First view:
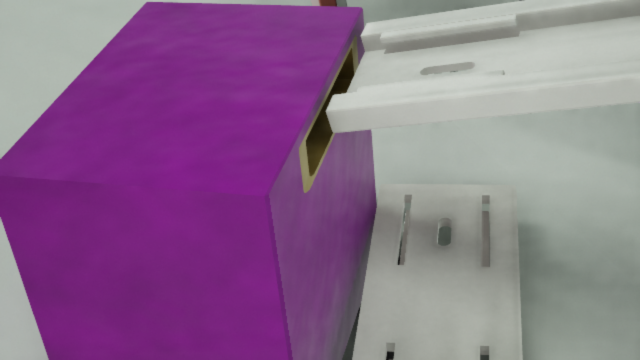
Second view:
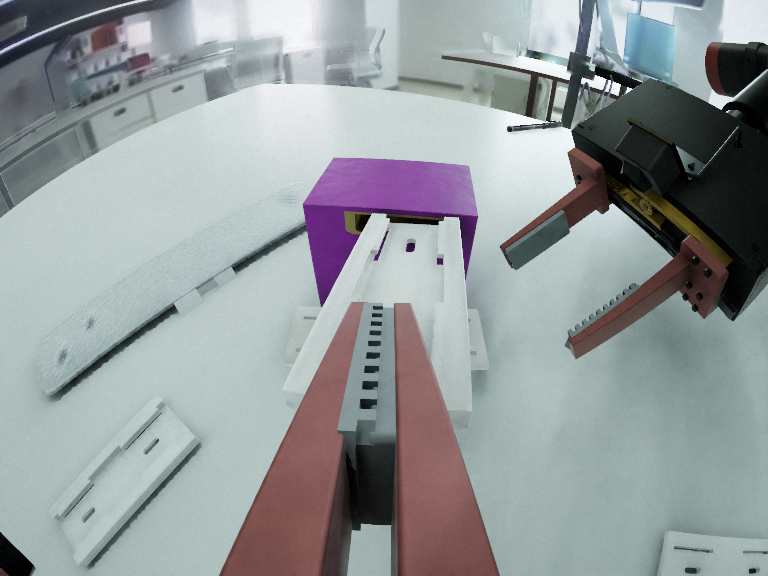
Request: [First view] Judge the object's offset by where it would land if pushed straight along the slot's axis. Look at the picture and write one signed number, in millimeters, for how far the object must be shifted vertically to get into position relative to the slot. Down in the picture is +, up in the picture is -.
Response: +8 mm
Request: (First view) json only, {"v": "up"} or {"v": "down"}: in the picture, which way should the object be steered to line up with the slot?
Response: {"v": "down"}
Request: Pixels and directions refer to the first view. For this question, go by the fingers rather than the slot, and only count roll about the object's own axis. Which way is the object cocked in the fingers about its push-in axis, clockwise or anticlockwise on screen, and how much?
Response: anticlockwise, 2°
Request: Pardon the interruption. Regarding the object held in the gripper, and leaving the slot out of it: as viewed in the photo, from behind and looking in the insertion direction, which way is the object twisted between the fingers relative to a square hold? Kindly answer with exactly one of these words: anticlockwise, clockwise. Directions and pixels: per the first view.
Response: anticlockwise
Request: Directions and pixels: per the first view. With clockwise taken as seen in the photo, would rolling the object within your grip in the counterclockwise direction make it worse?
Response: Yes
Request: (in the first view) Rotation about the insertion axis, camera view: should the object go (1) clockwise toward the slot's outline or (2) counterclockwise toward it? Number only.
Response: 1
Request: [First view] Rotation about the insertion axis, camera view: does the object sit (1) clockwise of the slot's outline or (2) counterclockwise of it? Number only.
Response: 2
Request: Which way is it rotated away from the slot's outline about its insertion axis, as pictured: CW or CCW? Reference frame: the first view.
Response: CCW
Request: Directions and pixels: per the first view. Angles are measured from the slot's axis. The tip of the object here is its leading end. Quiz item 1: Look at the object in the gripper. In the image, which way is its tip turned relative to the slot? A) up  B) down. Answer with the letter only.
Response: B
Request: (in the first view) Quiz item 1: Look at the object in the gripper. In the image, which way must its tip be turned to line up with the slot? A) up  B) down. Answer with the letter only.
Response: A
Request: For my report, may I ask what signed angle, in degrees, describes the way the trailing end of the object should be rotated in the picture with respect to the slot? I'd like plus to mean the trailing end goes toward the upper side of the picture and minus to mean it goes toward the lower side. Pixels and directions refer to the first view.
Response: -9°
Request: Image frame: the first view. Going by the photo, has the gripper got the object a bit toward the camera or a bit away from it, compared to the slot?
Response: A bit away from the camera, 4 mm.
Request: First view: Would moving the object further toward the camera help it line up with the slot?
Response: Yes
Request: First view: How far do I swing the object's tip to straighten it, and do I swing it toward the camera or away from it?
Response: 7°, toward the camera
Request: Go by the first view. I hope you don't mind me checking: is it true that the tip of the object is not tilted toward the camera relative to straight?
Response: Yes
